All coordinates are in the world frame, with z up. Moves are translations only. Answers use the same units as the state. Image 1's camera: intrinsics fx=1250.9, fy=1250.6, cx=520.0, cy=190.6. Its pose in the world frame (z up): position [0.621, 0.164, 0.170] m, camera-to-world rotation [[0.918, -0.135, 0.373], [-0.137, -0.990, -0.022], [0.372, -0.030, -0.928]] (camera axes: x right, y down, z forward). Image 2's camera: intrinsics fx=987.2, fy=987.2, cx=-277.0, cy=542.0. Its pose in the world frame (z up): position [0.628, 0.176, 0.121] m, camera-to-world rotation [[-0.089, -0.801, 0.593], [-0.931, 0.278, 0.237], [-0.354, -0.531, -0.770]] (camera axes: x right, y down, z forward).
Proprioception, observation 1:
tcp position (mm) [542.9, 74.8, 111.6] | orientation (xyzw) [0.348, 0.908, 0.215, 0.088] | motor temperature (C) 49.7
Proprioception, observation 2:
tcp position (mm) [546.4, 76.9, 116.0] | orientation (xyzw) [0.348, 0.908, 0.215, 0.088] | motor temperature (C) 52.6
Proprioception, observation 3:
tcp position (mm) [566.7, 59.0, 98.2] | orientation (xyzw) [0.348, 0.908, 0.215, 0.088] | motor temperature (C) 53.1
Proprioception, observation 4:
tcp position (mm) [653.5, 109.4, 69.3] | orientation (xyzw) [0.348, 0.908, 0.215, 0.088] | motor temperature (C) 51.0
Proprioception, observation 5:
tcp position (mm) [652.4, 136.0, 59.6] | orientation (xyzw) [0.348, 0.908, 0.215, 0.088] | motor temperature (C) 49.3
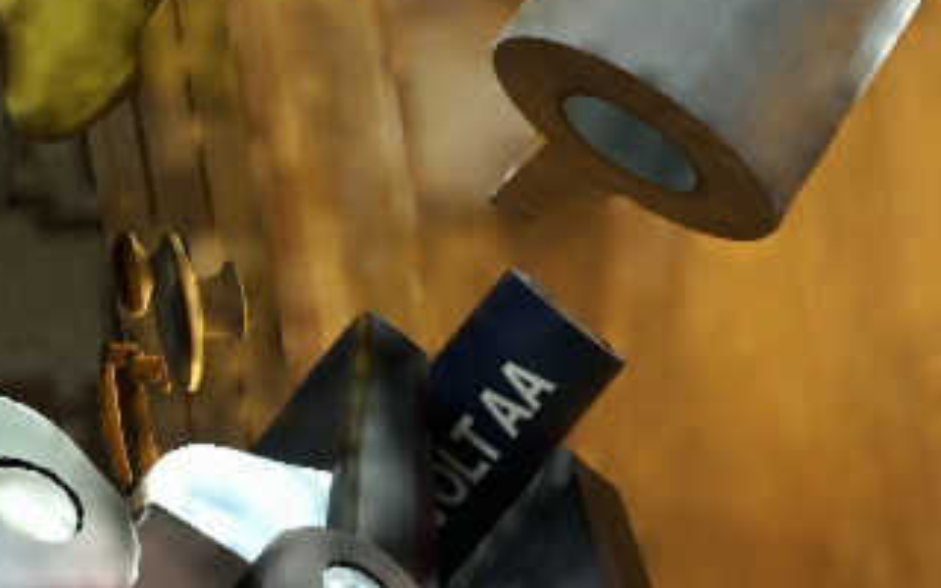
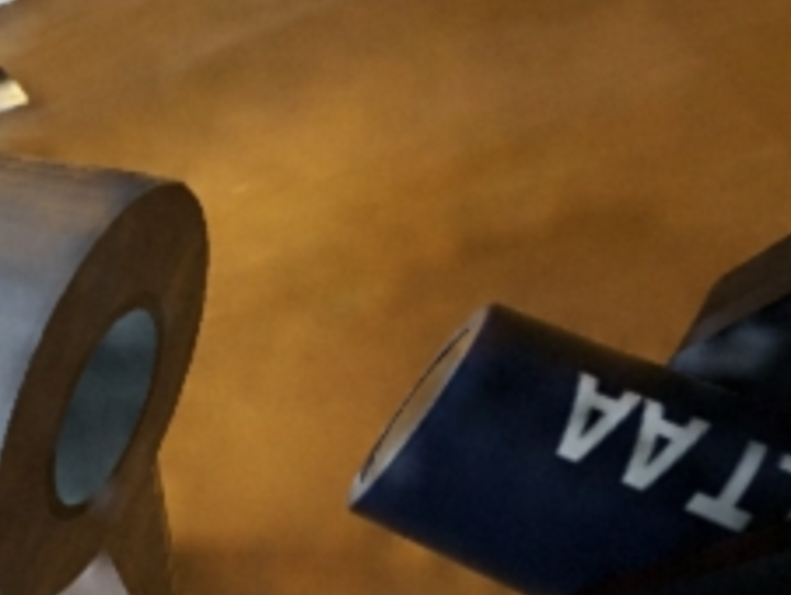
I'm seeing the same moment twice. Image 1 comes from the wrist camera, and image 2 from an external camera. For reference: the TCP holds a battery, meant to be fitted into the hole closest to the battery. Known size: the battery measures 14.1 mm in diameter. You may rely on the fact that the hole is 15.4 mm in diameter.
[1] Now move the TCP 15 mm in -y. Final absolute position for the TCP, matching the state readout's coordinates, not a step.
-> [652.4, 121.0, 59.6]
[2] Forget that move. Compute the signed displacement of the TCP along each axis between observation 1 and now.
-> [109.5, 61.2, -52.0]
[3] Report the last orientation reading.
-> [0.348, 0.908, 0.215, 0.088]
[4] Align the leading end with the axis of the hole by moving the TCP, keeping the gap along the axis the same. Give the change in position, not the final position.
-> [-1.4, 1.4, -6.6]
